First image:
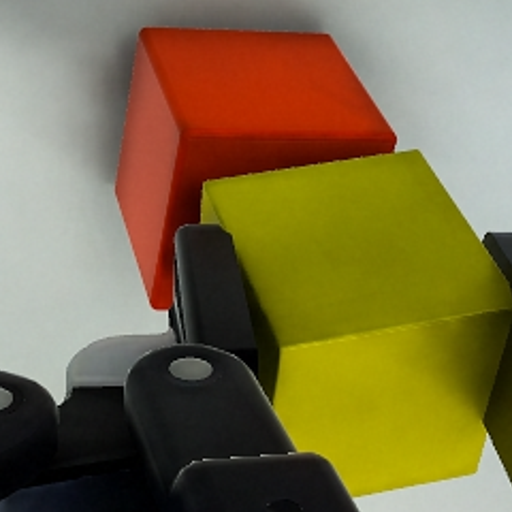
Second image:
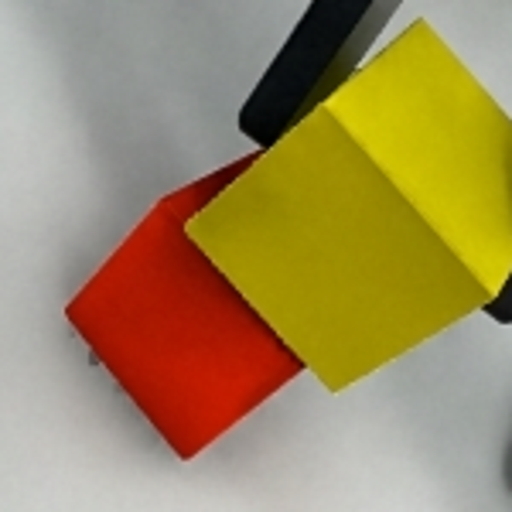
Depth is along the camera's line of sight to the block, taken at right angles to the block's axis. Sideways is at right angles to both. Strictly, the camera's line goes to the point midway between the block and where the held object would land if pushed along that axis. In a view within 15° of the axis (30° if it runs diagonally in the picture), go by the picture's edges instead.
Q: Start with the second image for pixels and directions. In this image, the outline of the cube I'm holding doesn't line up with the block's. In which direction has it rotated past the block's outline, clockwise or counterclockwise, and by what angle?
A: Counterclockwise, 8°.
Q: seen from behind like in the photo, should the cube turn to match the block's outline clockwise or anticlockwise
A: clockwise
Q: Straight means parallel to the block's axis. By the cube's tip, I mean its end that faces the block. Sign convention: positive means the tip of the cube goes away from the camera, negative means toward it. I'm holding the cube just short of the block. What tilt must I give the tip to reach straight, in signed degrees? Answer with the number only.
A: -5
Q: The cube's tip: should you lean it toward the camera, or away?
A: toward
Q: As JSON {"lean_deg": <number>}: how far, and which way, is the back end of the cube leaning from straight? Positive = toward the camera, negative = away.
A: {"lean_deg": 5}
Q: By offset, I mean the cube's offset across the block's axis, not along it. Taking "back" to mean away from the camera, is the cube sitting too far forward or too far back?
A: too far forward
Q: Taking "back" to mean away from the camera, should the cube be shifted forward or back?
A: back
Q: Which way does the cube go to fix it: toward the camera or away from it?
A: Away from the camera, 1.9 mm.
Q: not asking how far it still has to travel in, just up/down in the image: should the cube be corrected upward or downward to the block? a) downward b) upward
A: b
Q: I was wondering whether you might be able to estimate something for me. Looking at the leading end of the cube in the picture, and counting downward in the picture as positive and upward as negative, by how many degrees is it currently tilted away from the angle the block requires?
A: -3°
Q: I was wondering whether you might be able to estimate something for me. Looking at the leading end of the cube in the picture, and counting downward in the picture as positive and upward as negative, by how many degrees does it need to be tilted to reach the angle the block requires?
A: +3°
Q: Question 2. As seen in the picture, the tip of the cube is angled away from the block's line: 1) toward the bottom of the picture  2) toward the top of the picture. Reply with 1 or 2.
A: 2
